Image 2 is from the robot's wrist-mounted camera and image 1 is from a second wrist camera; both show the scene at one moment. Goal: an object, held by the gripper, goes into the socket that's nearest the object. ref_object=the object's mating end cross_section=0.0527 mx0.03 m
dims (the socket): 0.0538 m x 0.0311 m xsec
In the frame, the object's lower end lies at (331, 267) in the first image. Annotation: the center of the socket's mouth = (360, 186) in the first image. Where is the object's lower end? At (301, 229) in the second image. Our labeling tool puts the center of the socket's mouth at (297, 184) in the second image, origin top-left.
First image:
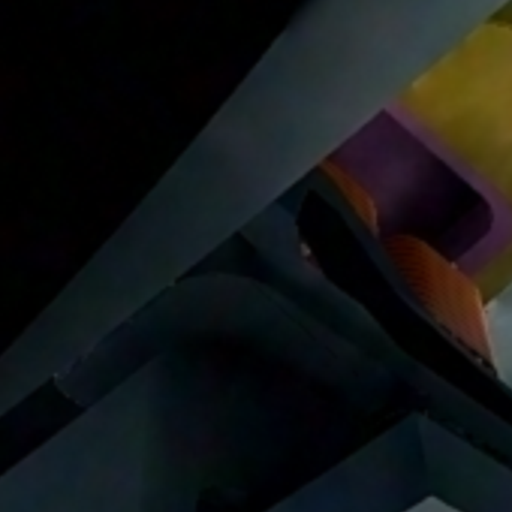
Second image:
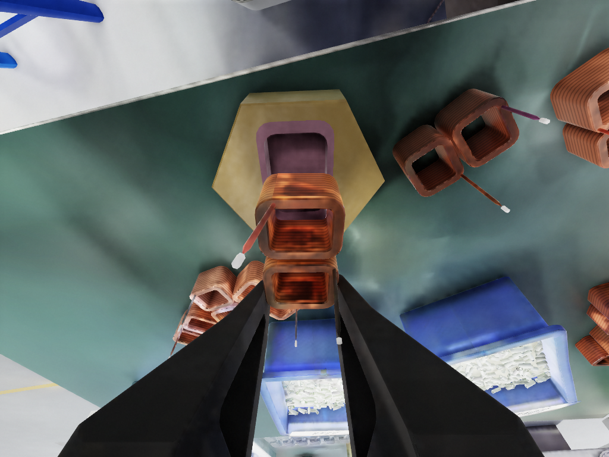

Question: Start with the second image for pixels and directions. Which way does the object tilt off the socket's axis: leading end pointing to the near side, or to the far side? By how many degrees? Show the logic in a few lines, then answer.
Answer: If it were straight, the object would be seen about 38° from end-on
It's seen about 33° from end-on
Its rear end leans 38 - 33 = 5° to the near side, so its leading end points to the far side
Final answer: 5° to the far side
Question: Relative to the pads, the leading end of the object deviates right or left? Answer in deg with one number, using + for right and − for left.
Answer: 0
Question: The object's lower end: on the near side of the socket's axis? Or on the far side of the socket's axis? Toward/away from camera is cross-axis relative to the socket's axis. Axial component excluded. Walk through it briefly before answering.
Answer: The second image: leading end at (301, 229), socket at (297, 184)
The first image: leading end at (331, 267), socket at (360, 186)
Let g be the gap along the axis, d the offset away from the second image's camera, and s the offset to the right in the second image
s ≈ 2.0 mm
In the second image it looks 19.6 mm out along the axis: 0.47 g + 0.88 d - 0.01 s = 19.6
In the first image it looks 14.0 mm out along the axis: 0.49 g - 0.65 d + 0.59 s = 14.0
Solving: g = 32.6 mm, d = 4.9 mm
Final answer: far side
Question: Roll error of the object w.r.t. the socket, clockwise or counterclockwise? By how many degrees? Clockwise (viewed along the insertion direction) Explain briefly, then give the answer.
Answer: Across its leading end, its midline runs from (267, 229) to (334, 229)
Matched to the socket, that would run from (267, 230) to (334, 228)
So it's rolled about 2° clockwise
Final answer: 2° clockwise
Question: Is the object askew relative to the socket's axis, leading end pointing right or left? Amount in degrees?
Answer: 1° right
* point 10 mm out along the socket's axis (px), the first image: (360, 212)
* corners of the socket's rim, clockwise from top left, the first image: (209, 153), (315, 49), (507, 217), (399, 307)
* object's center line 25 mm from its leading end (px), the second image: (300, 267)
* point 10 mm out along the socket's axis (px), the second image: (297, 193)
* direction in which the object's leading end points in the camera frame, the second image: [0.00, -0.54, 0.84]
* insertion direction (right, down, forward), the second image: [-0.01, -0.61, 0.79]
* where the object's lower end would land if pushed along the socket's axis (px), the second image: (301, 192)
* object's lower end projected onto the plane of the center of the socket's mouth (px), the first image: (336, 176)
